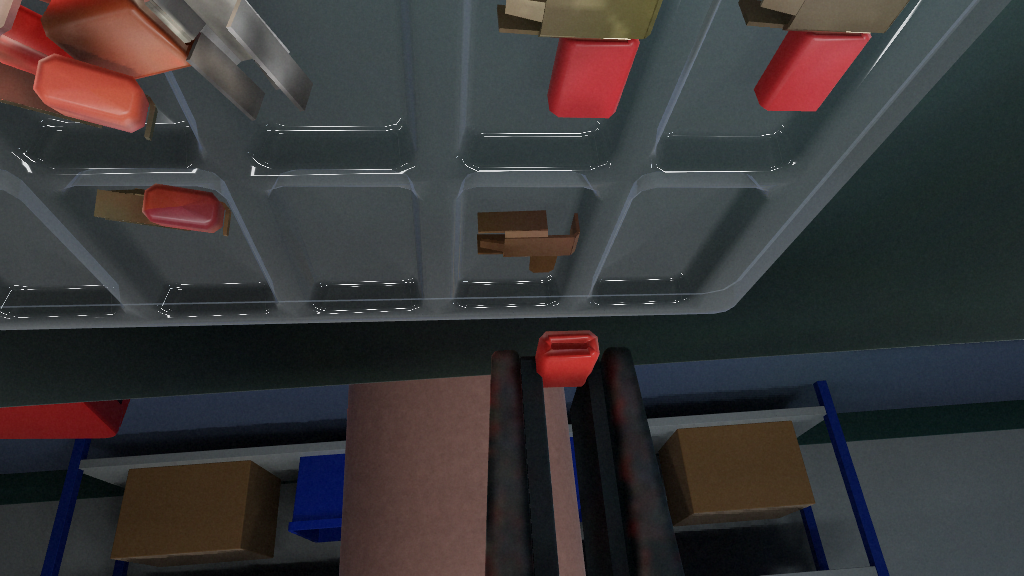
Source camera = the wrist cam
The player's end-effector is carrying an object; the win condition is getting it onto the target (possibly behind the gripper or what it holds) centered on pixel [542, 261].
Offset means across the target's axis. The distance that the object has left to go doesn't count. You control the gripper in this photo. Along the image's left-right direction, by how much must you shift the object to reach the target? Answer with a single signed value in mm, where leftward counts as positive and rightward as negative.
+1.6 mm
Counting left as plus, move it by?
1.6 mm
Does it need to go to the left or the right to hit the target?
left
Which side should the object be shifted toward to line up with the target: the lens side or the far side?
the far side
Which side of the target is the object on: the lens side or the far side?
the lens side
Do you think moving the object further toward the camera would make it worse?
Yes
